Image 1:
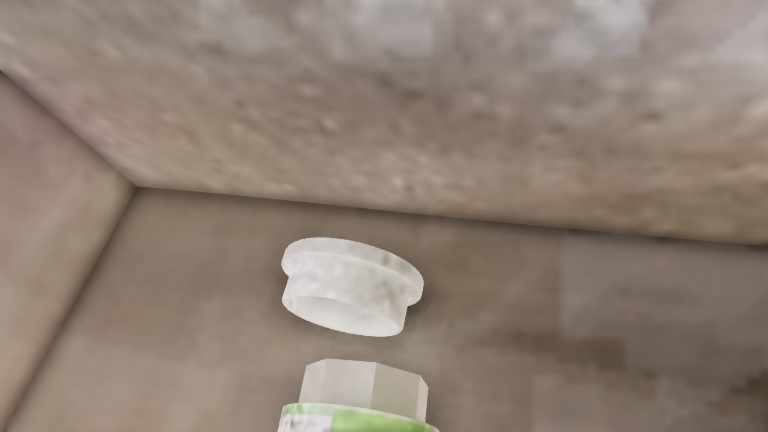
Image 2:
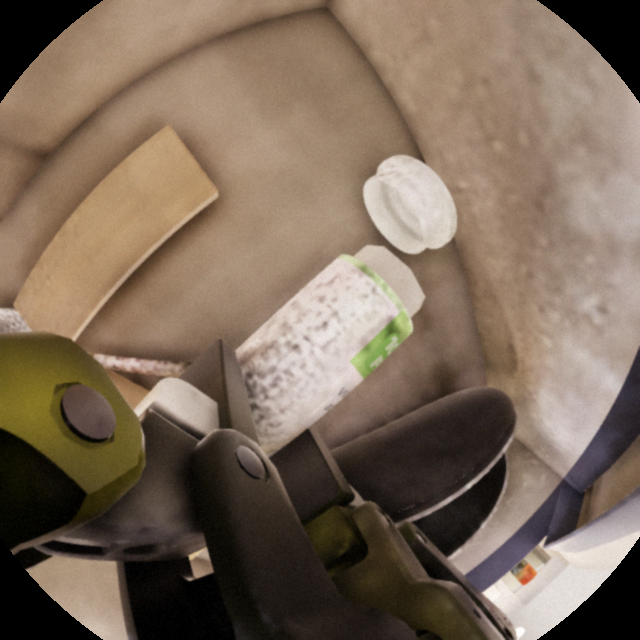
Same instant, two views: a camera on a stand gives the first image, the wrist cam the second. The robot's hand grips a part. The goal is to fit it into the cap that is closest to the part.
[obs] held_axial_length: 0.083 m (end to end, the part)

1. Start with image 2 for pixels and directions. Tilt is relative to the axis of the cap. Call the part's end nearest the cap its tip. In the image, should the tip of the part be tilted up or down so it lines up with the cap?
down
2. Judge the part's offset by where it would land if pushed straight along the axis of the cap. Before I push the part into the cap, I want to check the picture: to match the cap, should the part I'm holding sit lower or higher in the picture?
higher
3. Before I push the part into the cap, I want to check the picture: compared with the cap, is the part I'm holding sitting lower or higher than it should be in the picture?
lower
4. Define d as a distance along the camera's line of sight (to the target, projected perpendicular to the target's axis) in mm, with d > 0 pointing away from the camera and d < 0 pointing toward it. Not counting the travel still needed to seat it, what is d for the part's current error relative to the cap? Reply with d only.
-5
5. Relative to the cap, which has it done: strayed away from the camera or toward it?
toward
